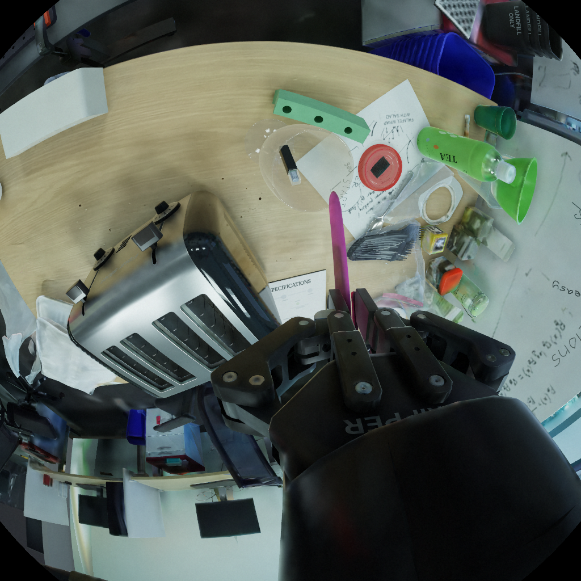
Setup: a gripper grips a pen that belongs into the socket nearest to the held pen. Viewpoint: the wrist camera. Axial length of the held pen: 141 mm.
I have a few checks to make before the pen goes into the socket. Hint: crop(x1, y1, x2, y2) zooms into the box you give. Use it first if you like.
crop(260, 70, 420, 230)
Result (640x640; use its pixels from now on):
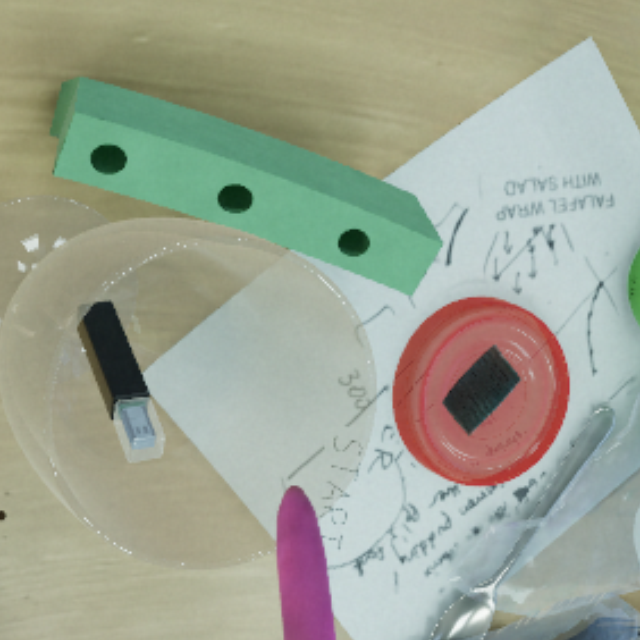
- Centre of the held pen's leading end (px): (293,486)
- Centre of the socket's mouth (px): (235,199)
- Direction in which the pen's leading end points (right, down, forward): [-0.01, -0.96, 0.29]
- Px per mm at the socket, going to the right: 3.0
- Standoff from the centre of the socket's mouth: 166.5 mm
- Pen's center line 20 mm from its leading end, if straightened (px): (305,549)
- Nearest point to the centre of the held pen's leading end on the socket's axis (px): (296,494)
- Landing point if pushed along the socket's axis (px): (233,193)
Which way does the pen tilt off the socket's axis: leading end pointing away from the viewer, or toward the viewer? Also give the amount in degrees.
13° toward
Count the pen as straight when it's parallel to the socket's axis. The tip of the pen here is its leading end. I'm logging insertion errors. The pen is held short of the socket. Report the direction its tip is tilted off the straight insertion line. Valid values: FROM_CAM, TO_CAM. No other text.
TO_CAM
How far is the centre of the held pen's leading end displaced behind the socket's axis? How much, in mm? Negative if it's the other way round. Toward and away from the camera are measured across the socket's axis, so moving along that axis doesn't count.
-2.2
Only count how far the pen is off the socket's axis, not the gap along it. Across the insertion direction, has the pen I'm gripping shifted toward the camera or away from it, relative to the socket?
It has shifted toward the camera.
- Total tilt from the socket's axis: 13°
